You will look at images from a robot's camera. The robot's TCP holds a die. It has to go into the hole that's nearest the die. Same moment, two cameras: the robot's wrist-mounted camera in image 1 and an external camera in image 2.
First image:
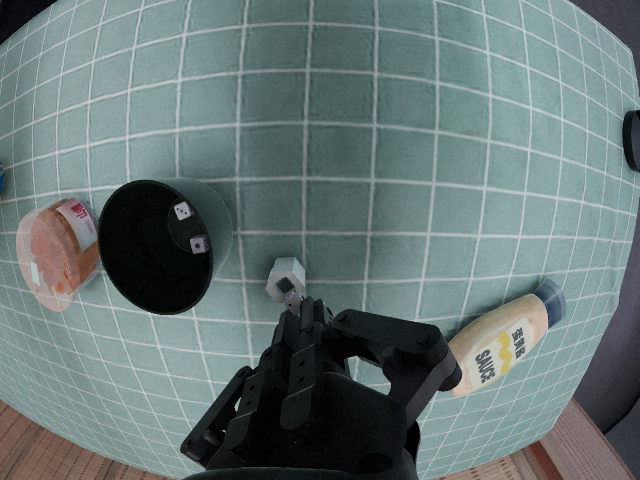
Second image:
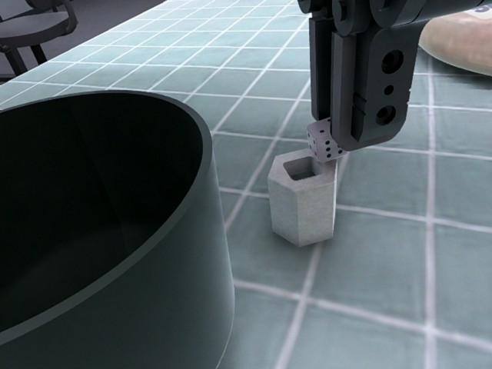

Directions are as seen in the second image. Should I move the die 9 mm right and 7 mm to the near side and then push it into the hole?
No. That move goes the wrong way. Tilt the die's back end 6 degrees right and 3 degrees to the far side, pivoting on its leading end. Move the die 9 mm left and 7 mm to the near side. Then guide it straight in.

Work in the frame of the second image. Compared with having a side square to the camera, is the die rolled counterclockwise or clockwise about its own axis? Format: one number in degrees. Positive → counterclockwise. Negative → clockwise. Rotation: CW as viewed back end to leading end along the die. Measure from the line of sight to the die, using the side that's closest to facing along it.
20

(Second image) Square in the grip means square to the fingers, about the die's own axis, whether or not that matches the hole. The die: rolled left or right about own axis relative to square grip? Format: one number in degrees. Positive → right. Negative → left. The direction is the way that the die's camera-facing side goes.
-1
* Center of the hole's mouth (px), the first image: [284, 287]
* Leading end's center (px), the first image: [297, 299]
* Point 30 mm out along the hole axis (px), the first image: [280, 310]
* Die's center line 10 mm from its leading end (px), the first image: [295, 305]
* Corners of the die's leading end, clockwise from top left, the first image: [285, 296], [299, 288], [309, 301], [295, 309]
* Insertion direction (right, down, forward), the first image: [-0.03, -0.27, 0.96]
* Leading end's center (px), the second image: [328, 152]
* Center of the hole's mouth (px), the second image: [302, 168]
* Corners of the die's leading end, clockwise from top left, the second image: [308, 149], [336, 139], [350, 155], [320, 165]
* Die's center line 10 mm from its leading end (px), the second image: [326, 129]
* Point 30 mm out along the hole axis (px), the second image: [300, 89]
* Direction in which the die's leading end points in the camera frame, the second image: [0.22, 0.75, 0.62]
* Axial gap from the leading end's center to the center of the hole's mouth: 2 mm
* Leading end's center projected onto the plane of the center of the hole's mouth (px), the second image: [328, 157]
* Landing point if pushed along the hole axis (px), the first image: [297, 297]

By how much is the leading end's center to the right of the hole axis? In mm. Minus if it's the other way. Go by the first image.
9

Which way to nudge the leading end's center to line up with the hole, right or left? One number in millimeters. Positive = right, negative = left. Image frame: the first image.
-9

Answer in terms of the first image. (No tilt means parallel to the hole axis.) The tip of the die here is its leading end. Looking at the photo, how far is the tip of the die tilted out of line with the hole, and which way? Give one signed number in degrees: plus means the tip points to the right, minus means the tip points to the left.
4°
